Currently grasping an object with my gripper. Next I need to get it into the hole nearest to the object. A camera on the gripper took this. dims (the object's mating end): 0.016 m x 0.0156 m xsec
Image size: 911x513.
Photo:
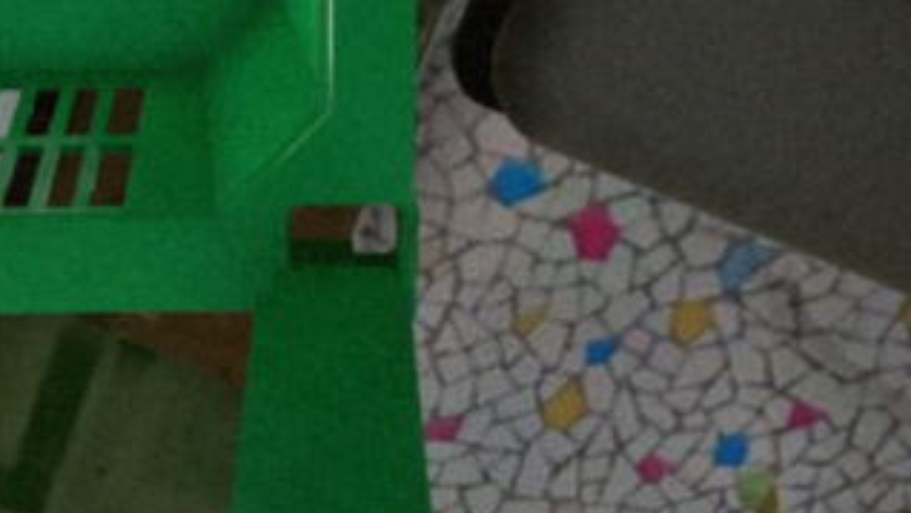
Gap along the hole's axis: 10.9 mm
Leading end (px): (335, 322)
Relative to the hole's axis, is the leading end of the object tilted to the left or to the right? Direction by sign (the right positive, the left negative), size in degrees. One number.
1
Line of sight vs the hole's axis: 20 degrees
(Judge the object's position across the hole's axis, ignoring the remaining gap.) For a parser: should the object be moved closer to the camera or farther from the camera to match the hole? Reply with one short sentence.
It should be moved closer to the camera.
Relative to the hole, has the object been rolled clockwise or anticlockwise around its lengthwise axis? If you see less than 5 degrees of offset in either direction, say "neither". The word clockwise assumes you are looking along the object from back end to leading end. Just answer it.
neither
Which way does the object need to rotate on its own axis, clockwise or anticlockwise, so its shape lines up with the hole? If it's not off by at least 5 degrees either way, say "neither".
neither
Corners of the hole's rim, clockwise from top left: (287, 205), (407, 204), (405, 316), (289, 317)
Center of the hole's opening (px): (347, 262)
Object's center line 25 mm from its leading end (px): (335, 404)
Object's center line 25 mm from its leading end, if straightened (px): (339, 402)
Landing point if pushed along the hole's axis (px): (334, 292)
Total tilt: 1 degree
